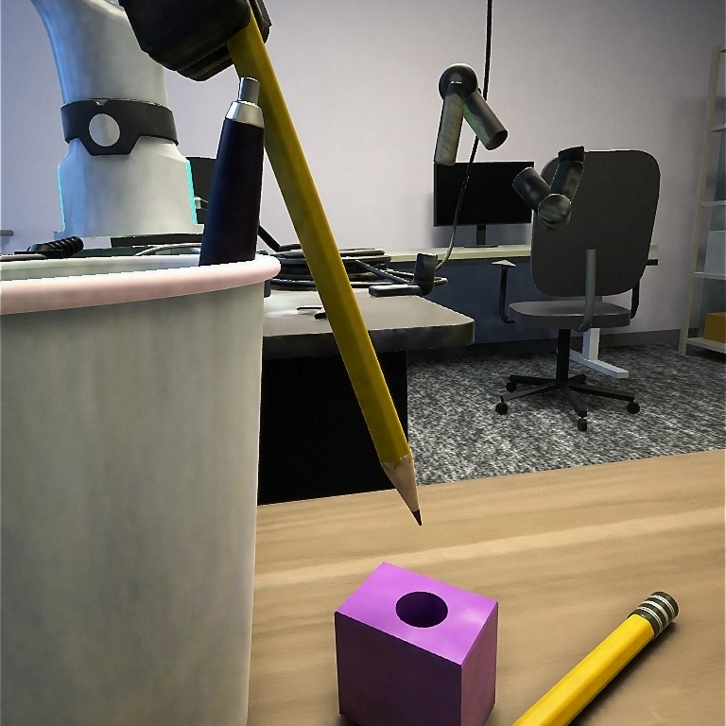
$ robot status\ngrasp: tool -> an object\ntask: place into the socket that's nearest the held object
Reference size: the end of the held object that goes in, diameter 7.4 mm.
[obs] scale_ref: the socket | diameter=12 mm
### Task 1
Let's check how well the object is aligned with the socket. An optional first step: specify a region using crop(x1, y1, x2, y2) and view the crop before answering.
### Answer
crop(250, 400, 540, 690)
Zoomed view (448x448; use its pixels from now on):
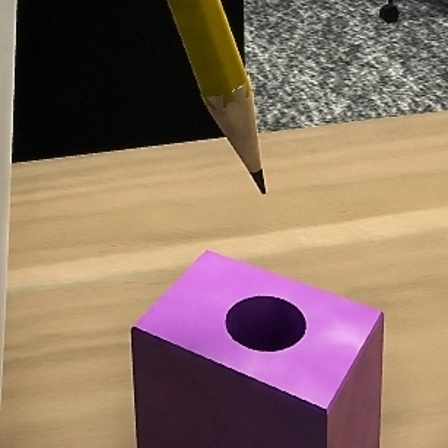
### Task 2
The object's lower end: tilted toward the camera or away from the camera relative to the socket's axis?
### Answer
Toward
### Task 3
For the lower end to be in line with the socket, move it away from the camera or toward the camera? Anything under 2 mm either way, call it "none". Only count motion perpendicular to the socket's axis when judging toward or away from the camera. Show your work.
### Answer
Lower end at (264, 193), socket at (265, 322)
Gap along the axis ≈ 19.7 mm
Pushed straight in, it lands at (264, 309)
Its miss has a component of 12.7 px away from the camera
Scale that way ≈ 4.56 px/mm
Offset = 12.7 / 4.56 = 2.8 mm
Answer: Toward
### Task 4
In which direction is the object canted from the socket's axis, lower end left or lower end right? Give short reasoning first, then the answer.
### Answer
Lower end at (264, 193)
20 mm back along its center line: (218, 69)
If it were straight, that would be at (263, 65)
The difference has a component of 44.7 px left
At about 7.11 px/mm, that's 44.7 / 7.11 = 6.3 mm
Its upper end leans asin(6.3 / 20) = 18° that way, so its lower end points right
Answer: Right
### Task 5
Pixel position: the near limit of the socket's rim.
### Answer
(265, 352)
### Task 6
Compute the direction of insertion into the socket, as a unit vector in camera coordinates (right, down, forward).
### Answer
[0.03, 0.97, 0.24]
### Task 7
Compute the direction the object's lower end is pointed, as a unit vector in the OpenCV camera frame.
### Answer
[0.34, 0.93, 0.15]
